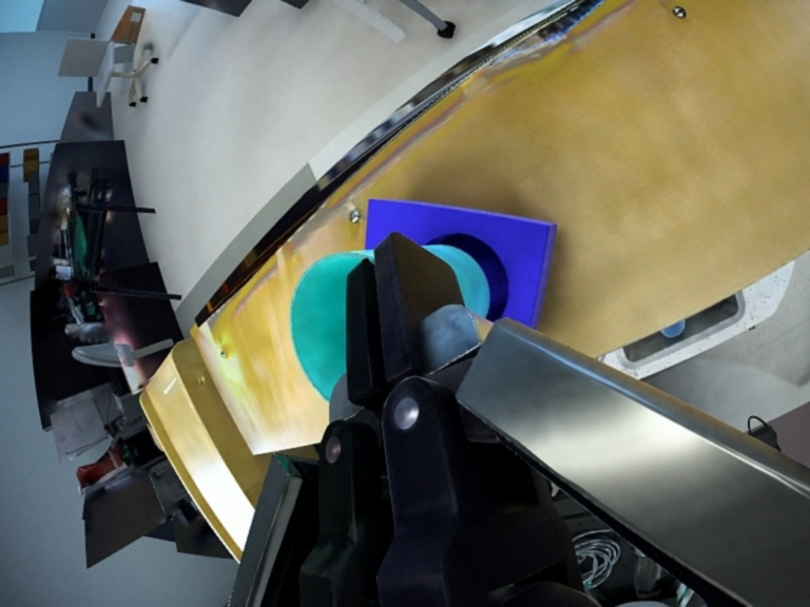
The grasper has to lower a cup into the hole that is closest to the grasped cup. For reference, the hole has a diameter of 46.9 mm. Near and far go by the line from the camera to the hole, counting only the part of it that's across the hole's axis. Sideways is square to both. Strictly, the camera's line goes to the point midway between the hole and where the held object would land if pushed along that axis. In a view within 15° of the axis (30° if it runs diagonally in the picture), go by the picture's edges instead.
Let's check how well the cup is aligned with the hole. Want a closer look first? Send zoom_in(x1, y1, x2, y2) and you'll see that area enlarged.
zoom_in(350, 160, 570, 380)
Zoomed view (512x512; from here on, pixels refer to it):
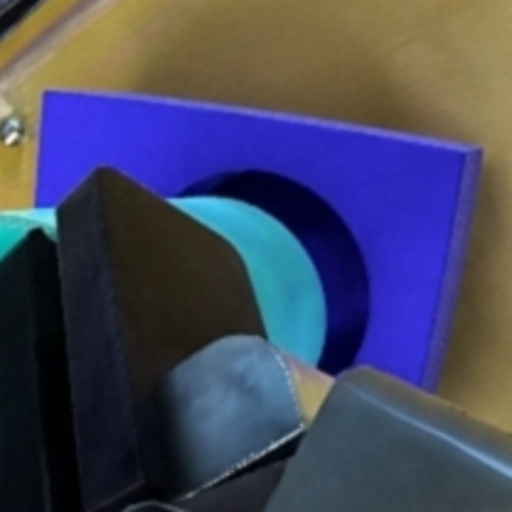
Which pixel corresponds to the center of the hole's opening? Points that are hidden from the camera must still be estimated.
[248, 294]
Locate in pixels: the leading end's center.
[217, 311]
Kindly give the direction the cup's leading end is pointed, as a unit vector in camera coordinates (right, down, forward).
[0.49, -0.23, 0.84]
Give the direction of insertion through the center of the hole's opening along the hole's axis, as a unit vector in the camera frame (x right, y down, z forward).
[0.49, -0.23, 0.84]
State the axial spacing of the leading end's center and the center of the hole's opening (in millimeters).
7
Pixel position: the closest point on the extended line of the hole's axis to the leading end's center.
[233, 302]
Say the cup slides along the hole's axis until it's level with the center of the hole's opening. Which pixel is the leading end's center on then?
[233, 303]
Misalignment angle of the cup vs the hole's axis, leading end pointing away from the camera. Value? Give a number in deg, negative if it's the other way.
0
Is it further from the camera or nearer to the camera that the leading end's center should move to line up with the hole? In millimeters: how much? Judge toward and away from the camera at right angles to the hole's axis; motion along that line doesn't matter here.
4 mm nearer
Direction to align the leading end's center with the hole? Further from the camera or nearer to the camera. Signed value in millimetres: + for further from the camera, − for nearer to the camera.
-4
